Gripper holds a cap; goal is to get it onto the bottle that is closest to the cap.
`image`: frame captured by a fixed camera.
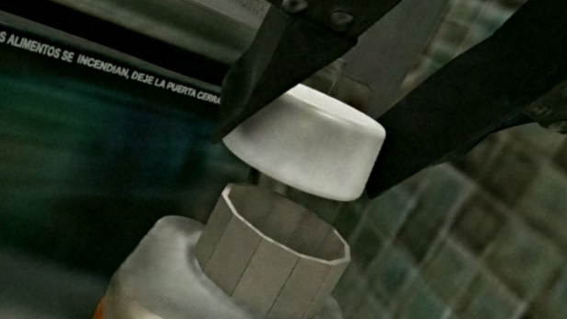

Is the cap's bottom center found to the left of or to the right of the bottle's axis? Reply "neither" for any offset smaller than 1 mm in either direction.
left

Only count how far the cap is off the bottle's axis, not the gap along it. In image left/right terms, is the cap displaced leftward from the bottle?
Yes

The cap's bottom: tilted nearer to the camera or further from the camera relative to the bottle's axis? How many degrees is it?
nearer, 1°

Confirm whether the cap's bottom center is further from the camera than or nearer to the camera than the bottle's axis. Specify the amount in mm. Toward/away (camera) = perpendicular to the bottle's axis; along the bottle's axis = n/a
further, 16.5 mm

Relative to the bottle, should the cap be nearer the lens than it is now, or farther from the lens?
Nearer

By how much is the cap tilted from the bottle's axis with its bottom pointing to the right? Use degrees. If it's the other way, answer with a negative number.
4

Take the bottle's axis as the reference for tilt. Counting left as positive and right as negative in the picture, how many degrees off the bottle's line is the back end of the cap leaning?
4°
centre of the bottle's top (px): (288, 221)
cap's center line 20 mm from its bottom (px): (319, 101)
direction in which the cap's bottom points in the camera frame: [-0.39, 0.89, 0.22]
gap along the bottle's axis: 8.7 mm
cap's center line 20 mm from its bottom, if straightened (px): (323, 103)
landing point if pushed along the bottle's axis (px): (275, 192)
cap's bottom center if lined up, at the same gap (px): (303, 192)
